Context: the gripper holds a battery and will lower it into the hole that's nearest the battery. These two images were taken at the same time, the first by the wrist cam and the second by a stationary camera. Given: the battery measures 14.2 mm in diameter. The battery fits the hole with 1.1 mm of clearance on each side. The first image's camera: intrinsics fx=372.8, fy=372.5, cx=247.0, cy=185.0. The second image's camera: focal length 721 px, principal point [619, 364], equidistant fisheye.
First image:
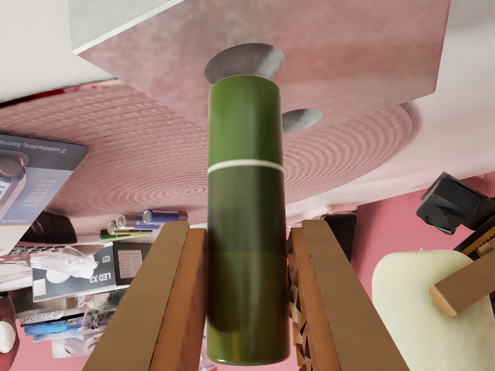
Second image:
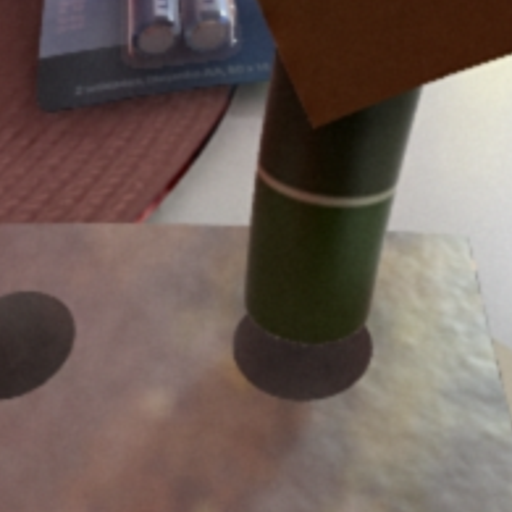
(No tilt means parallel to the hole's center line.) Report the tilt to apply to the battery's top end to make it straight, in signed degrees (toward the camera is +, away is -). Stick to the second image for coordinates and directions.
+8.7°
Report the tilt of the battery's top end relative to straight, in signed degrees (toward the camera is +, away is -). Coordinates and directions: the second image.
-8.7°
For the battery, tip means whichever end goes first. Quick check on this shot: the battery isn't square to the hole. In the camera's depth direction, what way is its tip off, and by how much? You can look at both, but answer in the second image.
Toward the camera, 8.7°
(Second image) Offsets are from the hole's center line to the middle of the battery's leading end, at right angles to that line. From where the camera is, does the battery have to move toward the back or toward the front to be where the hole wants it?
front
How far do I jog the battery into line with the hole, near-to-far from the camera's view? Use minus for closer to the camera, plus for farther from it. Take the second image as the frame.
-0.6 mm
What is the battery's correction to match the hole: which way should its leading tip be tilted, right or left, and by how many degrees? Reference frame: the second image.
Right, 3.6 degrees
